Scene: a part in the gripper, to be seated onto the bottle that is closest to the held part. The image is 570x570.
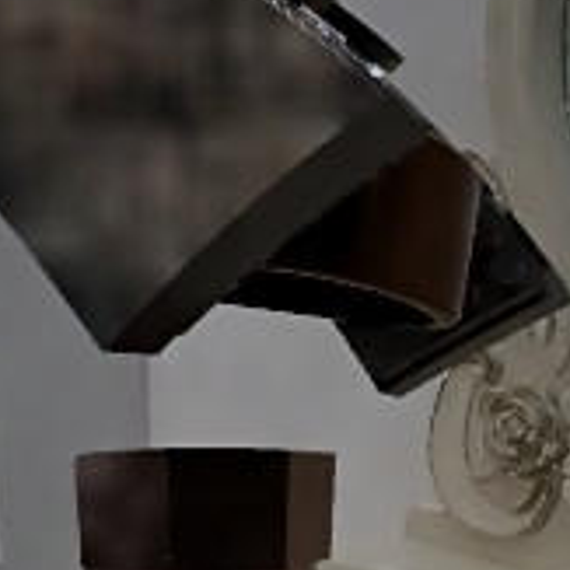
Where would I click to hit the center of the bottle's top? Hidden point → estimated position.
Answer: x=199, y=447

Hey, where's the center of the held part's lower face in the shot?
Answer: x=284, y=296

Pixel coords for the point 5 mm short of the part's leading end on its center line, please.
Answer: x=291, y=244

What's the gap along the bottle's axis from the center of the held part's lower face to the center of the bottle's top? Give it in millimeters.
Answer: 14 mm

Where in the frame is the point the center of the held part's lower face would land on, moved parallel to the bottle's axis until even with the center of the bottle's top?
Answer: x=282, y=448

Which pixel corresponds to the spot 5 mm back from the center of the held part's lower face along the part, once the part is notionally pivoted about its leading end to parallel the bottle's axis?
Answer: x=284, y=245

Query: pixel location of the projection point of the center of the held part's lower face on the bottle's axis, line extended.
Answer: x=197, y=298

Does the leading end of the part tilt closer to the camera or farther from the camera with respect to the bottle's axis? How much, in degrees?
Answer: 5 degrees farther

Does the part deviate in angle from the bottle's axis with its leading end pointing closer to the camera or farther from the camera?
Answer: Farther

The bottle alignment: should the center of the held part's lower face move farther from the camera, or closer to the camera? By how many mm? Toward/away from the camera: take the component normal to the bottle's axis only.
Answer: Can't tell exactly from this view: probably between 2 mm closer and 20 mm farther. I'd look again from closer, or from another side.

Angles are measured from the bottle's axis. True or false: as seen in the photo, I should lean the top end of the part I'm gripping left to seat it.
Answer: True

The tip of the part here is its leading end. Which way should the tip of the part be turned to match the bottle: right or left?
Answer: Right

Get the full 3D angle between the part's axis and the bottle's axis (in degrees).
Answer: 8
